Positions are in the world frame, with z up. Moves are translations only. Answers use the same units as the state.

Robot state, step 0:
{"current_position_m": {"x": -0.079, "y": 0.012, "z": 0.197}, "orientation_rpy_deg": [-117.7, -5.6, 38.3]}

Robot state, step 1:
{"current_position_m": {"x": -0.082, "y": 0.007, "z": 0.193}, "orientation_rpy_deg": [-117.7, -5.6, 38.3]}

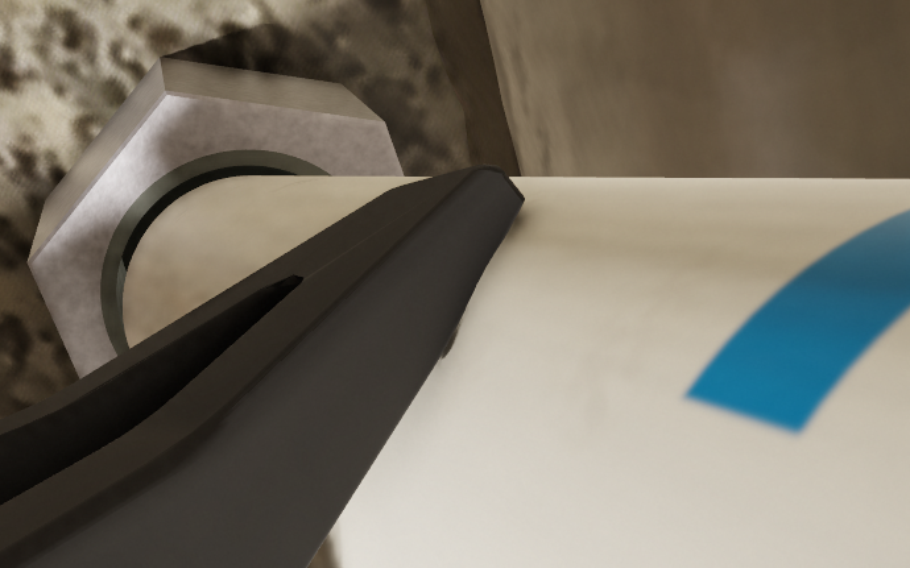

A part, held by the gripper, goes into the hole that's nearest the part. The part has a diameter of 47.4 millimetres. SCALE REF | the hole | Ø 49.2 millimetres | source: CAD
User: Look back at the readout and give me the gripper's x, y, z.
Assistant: {"x": -0.082, "y": 0.007, "z": 0.193}

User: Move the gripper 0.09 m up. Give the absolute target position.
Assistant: {"x": -0.082, "y": 0.007, "z": 0.283}
